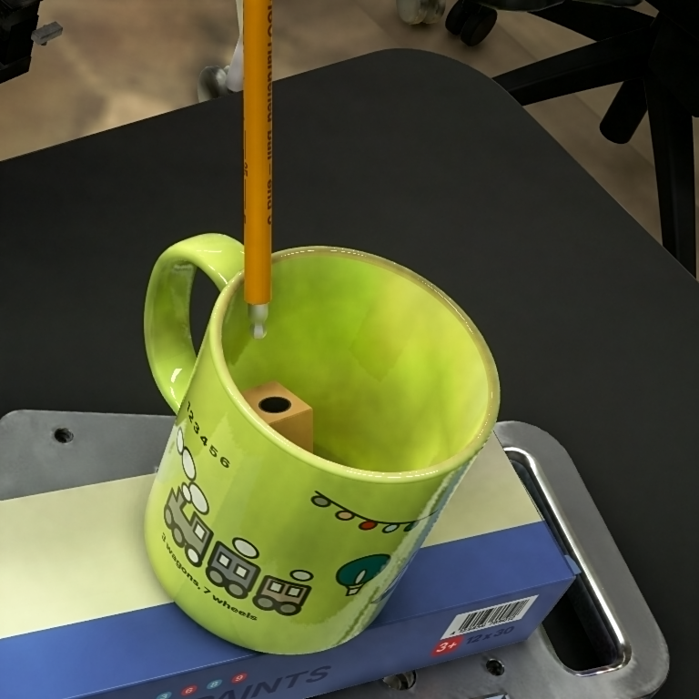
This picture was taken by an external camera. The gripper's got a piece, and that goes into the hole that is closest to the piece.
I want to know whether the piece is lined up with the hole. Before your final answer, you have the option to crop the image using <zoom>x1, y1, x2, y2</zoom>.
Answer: <zoom>130, 260, 380, 510</zoom>
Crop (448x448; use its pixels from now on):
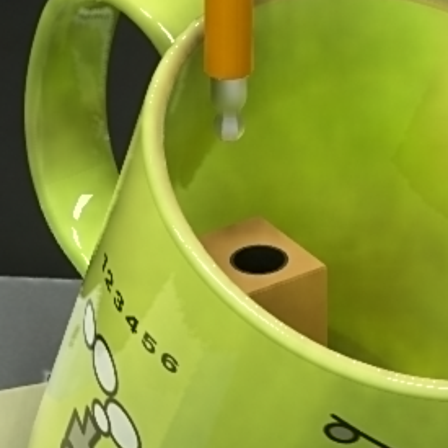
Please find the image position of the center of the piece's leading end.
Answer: (228, 138)
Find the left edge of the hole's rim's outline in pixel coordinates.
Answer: (233, 260)
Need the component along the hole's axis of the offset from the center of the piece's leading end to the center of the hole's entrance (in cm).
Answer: 2.11
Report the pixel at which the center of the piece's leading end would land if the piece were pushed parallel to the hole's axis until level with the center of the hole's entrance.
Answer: (231, 252)
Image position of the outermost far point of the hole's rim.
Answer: (258, 246)
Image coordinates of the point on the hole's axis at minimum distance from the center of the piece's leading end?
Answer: (256, 145)
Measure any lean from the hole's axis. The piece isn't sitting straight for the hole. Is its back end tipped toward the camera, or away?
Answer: Away
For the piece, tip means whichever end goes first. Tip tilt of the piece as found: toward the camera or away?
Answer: As found, the tip is tilted 6° toward the camera.
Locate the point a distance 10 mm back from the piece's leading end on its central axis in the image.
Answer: (228, 79)
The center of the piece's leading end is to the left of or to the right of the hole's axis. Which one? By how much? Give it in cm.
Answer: 0.44 cm left
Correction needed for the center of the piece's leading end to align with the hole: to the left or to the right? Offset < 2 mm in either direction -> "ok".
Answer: right
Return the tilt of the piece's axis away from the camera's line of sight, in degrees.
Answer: 68
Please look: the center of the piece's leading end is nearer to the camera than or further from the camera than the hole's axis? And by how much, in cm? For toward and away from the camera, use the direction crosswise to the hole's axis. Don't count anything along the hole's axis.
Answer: 0.26 cm further
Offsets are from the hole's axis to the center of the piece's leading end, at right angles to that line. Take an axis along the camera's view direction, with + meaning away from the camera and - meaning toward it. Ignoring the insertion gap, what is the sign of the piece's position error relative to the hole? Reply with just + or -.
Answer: +
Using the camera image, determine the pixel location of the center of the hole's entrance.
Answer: (259, 259)
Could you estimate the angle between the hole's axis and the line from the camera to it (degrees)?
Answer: 59
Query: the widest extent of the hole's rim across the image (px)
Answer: 52
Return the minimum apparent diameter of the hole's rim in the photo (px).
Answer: 27
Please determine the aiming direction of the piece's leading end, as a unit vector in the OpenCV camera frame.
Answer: [-0.02, 0.92, 0.39]
